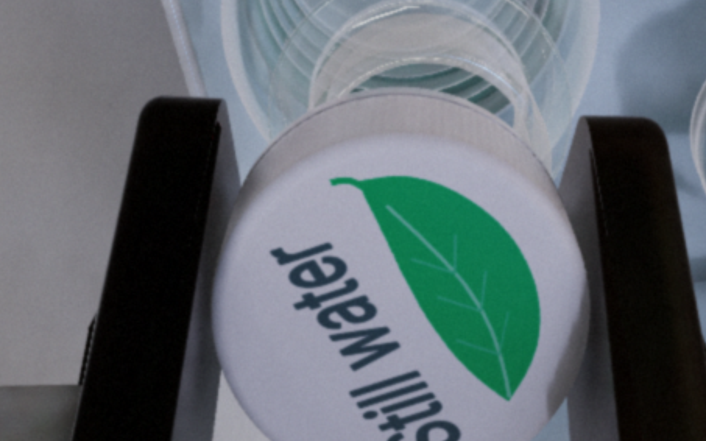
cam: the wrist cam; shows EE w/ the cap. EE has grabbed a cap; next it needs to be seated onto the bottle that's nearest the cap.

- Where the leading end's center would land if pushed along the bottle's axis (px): [397, 231]
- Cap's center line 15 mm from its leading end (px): [400, 318]
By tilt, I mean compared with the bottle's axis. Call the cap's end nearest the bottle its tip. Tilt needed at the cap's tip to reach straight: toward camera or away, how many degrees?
Toward, 5°
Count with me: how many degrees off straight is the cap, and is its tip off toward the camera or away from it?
5 degrees, away from the camera.
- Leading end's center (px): [398, 251]
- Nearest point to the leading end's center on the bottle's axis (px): [426, 186]
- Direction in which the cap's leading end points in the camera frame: [0.00, -0.16, 0.99]
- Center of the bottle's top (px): [425, 168]
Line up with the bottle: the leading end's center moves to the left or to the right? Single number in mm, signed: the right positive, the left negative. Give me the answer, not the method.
3.2
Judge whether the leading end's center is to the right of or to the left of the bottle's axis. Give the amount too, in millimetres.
Left, 3.2 mm
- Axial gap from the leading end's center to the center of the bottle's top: 4.5 mm
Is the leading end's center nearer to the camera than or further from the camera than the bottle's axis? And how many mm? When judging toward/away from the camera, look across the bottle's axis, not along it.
Further, 6.5 mm
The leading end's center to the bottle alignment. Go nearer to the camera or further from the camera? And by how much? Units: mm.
Nearer, 6.5 mm
